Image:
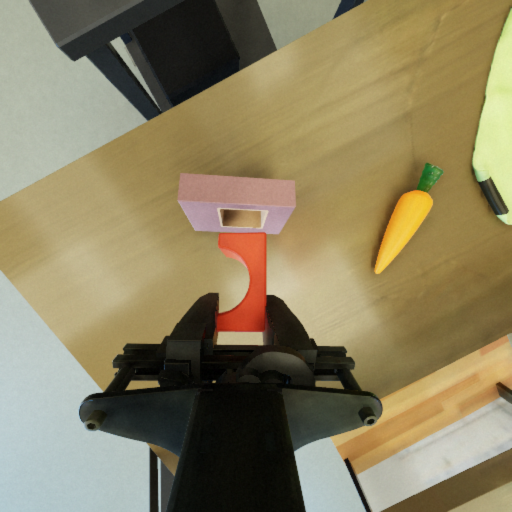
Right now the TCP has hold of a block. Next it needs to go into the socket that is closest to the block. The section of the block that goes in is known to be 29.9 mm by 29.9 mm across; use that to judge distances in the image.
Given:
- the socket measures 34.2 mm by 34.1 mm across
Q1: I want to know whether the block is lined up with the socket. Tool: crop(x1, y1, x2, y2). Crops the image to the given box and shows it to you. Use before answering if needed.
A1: crop(140, 120, 360, 340)
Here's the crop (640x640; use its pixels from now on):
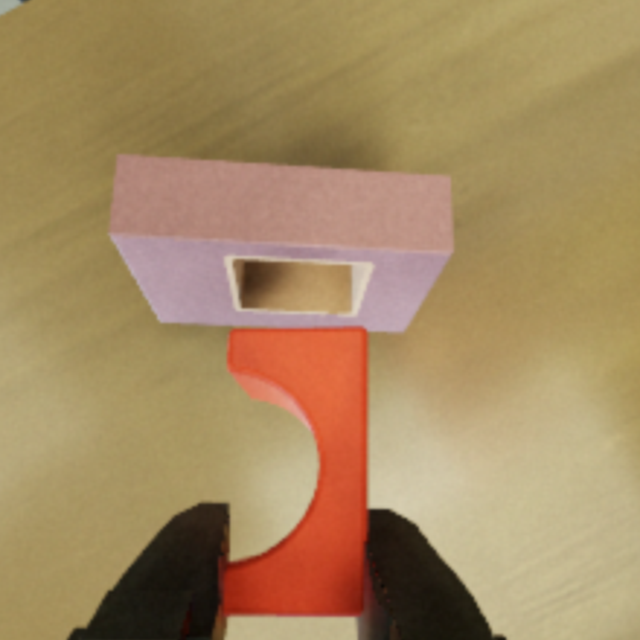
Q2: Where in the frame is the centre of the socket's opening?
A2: x=298, y=289
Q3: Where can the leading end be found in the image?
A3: x=303, y=346
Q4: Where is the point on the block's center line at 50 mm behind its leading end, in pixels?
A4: x=301, y=565
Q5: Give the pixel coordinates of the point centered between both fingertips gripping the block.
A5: x=295, y=556
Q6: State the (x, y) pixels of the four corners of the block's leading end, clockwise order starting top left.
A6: x=227, y=326, x=368, y=324, x=365, y=362, x=251, y=363
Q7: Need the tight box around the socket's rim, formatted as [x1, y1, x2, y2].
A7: [231, 258, 366, 313]
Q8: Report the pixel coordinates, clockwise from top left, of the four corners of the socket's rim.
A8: x=231, y=258, x=366, y=265, x=351, y=313, x=240, y=308
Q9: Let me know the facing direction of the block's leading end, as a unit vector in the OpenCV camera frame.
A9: [0.00, -0.98, 0.21]
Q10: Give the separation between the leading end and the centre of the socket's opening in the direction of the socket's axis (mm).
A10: 24 mm
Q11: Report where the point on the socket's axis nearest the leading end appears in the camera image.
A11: x=295, y=370
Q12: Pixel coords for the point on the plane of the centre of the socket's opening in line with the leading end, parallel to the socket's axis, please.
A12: x=305, y=254
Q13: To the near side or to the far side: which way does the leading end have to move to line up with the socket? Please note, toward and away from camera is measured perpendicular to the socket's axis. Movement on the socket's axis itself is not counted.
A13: Far side
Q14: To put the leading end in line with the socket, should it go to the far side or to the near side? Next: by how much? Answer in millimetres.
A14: Far side, 21 mm
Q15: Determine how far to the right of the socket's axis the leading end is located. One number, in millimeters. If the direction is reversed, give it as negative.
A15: 2
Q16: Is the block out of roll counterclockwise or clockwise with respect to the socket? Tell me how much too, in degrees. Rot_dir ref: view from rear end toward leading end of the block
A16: Counterclockwise, 7 degrees
